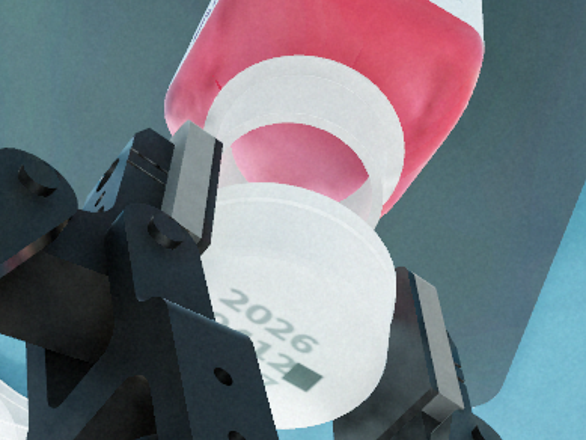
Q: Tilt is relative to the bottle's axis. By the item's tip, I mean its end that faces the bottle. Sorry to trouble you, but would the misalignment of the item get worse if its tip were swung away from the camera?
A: No
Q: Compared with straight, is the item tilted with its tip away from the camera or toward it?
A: It's tilted with its tip toward the camera.
